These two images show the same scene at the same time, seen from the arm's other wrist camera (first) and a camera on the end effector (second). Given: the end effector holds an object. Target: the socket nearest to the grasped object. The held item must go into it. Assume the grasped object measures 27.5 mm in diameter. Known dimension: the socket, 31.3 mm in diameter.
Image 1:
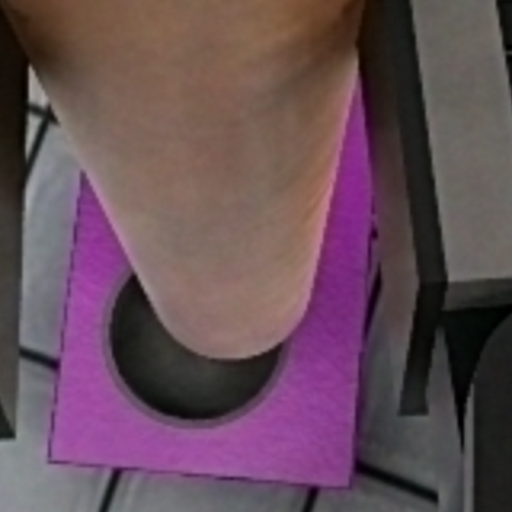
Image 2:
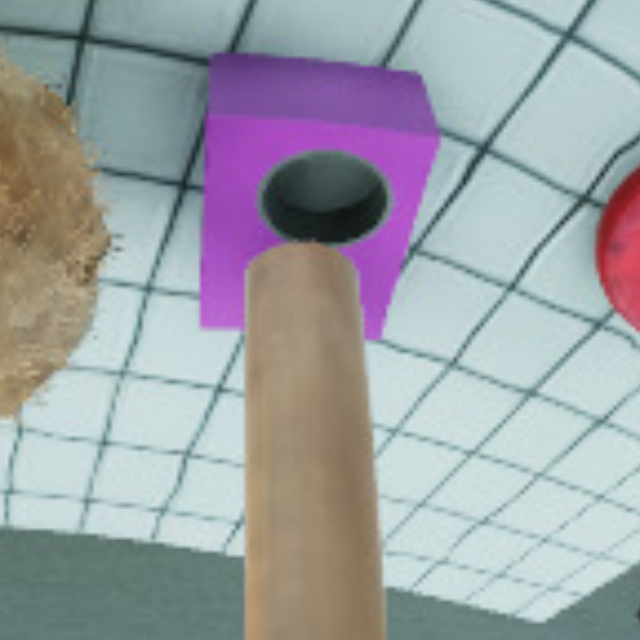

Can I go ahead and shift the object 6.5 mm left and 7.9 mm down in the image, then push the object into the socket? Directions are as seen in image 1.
Not yet. Swing the object's back end 3.5° down in the image, pivoting on its leading end. Then make that move, and guide it straight in.
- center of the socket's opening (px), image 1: (196, 331)
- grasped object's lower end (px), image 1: (230, 277)
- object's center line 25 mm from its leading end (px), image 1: (228, 255)
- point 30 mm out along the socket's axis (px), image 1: (190, 323)
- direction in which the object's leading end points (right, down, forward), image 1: [-0.03, 0.29, 0.96]
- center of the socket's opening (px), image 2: (325, 201)
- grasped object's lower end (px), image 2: (301, 277)
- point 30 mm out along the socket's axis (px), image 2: (331, 271)
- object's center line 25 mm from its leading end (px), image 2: (305, 349)
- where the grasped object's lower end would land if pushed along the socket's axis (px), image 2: (298, 223)
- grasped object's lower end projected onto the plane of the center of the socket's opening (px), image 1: (232, 287)
